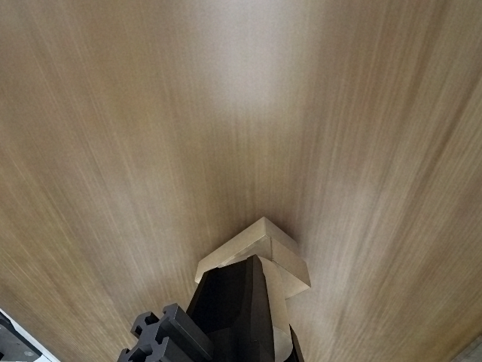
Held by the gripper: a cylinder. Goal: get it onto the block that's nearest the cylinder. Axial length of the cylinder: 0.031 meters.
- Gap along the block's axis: 2.7 mm
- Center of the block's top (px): (249, 297)

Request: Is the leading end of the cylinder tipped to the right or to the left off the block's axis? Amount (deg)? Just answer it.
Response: 1 degree left

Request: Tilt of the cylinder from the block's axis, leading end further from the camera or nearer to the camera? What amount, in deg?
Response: 7 degrees further
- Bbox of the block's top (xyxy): [193, 259, 312, 325]
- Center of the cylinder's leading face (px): (250, 277)

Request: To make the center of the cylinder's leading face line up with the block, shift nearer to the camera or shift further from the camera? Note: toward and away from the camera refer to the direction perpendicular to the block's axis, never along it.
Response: Further

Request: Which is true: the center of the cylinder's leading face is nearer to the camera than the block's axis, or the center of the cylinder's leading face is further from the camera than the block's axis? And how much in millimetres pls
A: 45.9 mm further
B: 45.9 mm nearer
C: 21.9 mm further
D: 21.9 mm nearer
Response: D
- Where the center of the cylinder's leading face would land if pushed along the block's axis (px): (250, 272)
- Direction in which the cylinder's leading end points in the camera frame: [0.02, -0.45, 0.89]
